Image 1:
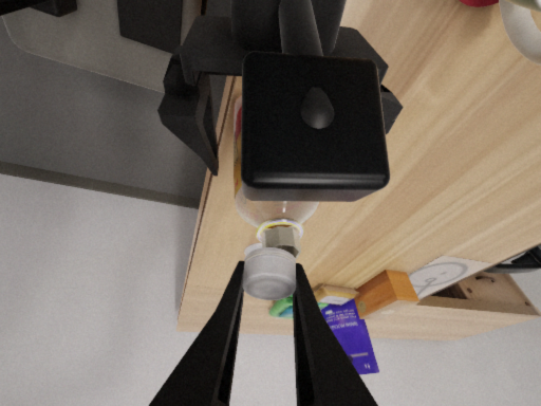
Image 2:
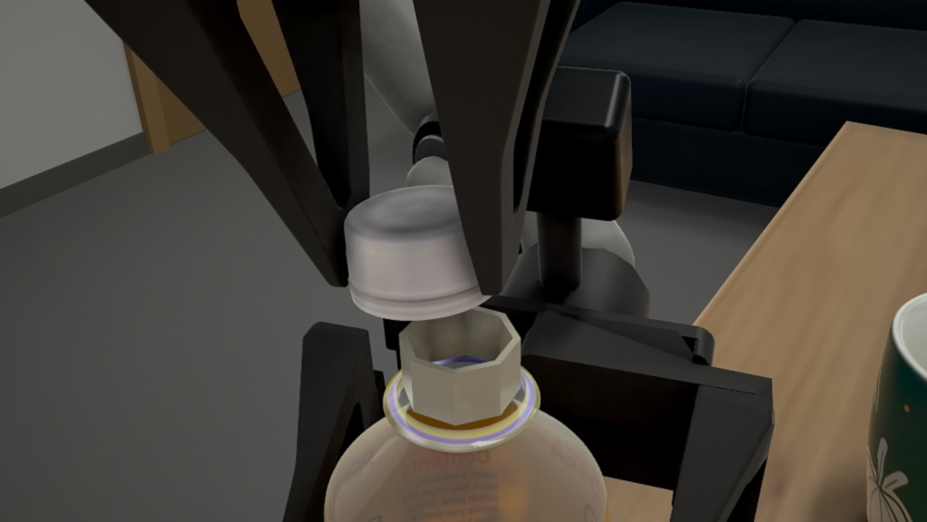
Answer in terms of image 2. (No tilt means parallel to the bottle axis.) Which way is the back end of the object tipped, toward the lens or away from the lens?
Away from the lens

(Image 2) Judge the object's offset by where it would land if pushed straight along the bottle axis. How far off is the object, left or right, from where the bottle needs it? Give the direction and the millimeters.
6 mm left

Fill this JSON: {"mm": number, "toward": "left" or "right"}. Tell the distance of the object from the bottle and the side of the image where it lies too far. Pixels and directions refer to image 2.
{"mm": 6, "toward": "left"}

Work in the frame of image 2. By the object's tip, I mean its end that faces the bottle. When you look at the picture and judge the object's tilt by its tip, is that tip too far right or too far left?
The tip is too far right.

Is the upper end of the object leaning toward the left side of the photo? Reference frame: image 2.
Yes

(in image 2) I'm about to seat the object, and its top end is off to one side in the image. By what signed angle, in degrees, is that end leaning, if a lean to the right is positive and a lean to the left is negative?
-3°

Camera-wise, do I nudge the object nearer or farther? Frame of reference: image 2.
nearer

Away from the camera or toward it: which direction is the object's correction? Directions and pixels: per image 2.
Toward the camera.

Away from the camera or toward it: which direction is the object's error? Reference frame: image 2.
Away from the camera.
